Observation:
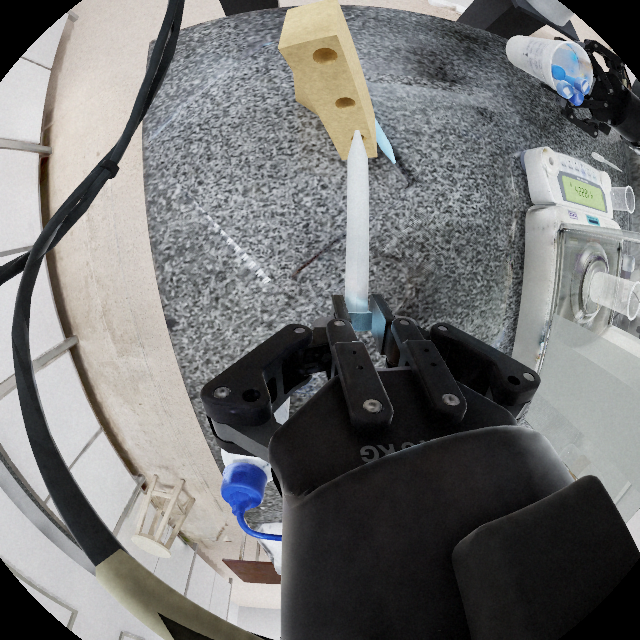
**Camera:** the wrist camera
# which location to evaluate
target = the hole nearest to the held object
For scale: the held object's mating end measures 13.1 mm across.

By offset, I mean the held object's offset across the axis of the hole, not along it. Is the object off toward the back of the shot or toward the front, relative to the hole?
Toward the front
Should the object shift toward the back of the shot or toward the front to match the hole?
Toward the back
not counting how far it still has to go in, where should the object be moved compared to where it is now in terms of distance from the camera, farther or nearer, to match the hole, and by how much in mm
farther, 2 mm
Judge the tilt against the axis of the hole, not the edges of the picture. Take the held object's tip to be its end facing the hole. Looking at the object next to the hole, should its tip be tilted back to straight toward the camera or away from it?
Its tip should be tilted back away from the camera.
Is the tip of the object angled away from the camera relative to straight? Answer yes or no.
no
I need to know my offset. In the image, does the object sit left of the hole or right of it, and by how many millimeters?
Right of it, 8 mm
